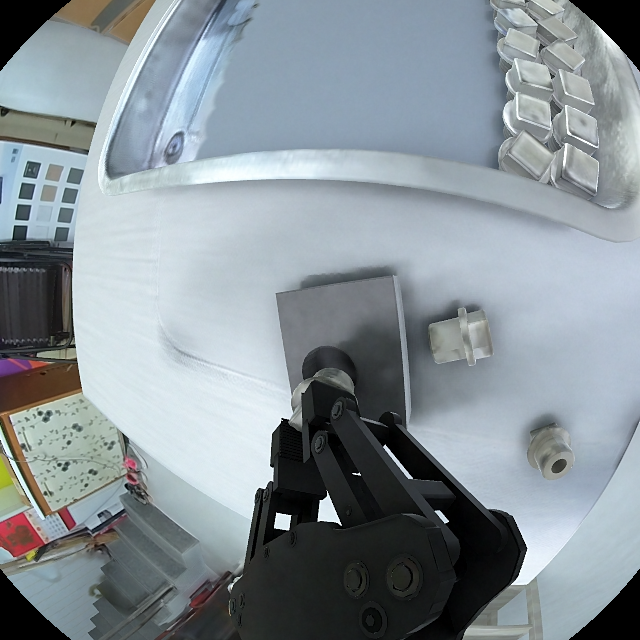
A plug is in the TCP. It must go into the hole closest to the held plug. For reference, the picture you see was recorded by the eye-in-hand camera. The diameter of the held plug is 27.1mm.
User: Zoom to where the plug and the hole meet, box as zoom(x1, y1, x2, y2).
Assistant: zoom(280, 320, 400, 440)
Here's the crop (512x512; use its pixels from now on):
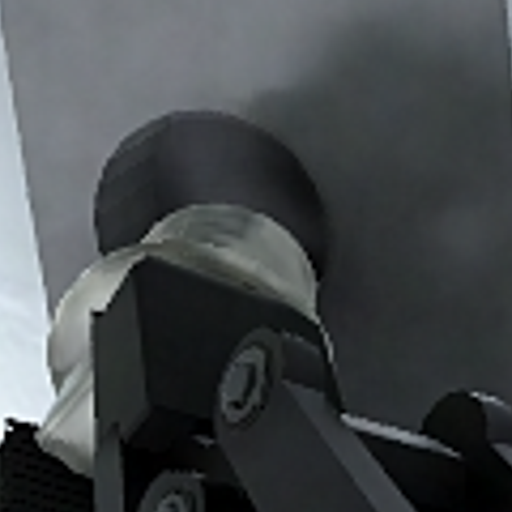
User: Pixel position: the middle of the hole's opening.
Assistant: [207, 231]
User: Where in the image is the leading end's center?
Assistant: [225, 280]
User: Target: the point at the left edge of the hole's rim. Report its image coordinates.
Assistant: [93, 216]
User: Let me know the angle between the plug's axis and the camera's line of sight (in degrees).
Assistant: 32.9°
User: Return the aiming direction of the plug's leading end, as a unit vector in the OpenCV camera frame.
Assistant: [0.24, -0.30, 0.92]
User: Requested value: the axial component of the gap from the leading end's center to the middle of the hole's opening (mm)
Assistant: 7.5 mm
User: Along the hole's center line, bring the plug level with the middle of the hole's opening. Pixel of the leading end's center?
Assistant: [248, 258]
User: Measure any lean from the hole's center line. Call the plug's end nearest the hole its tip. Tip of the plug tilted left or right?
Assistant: Left
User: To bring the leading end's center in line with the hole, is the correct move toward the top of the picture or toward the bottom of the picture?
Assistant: Up
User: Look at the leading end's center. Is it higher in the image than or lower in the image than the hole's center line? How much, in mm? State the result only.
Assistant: Lower, 2.5 mm
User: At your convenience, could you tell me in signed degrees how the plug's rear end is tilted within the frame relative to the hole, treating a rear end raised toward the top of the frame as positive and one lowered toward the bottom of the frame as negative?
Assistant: -9.6°
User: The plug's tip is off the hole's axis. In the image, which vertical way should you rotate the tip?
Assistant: Down
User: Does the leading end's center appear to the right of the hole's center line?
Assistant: Yes
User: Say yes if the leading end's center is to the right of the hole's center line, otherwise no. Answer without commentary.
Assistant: Yes
